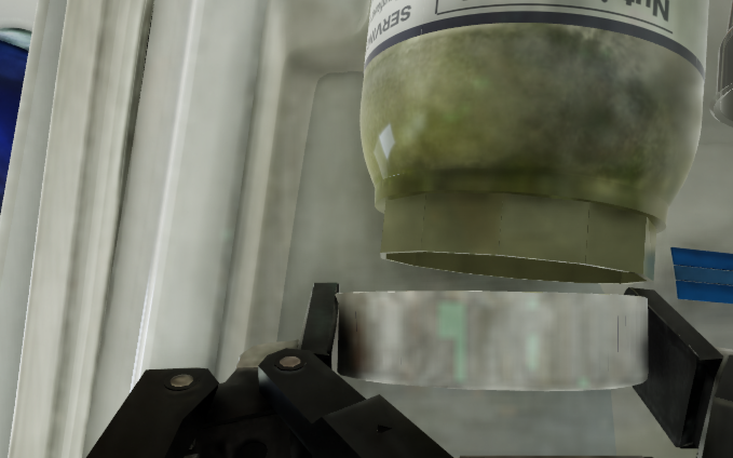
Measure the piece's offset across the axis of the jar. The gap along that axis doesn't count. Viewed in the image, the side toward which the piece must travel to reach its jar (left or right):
Right
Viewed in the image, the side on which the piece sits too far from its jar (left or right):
Left
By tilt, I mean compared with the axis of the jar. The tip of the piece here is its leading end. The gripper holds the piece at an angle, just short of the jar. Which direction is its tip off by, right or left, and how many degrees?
Left, 5 degrees
